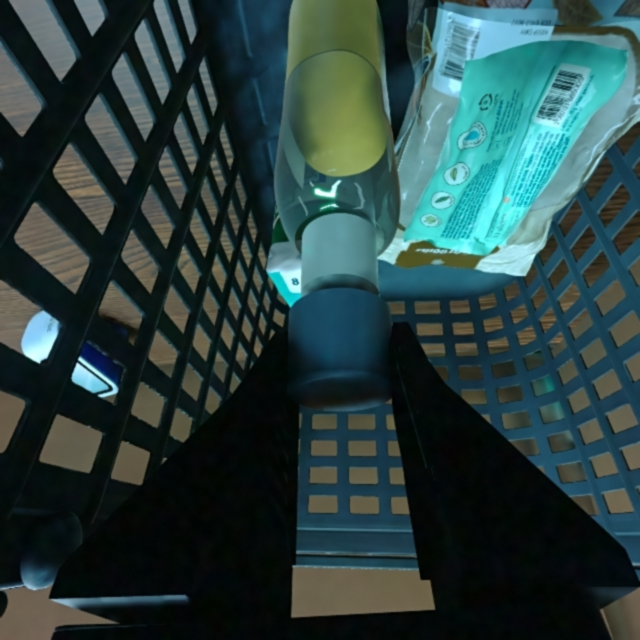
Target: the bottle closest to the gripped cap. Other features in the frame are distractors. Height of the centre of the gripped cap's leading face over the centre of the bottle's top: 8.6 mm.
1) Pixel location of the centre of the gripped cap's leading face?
(339, 316)

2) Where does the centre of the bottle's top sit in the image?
(339, 298)

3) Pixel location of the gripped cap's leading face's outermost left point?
(289, 317)

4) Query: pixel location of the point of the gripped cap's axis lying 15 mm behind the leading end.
(340, 359)

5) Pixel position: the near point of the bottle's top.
(339, 275)

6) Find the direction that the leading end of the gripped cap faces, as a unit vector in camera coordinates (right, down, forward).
[0.00, -0.87, 0.50]

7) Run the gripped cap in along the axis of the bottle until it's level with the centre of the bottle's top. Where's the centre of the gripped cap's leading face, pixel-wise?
(339, 293)

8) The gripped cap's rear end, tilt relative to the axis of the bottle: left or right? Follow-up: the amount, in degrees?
1° right

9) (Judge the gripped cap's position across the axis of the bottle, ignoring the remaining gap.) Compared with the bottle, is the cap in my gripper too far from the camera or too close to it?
It's too close to the camera.

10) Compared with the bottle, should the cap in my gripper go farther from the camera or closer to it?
It should go farther from the camera.
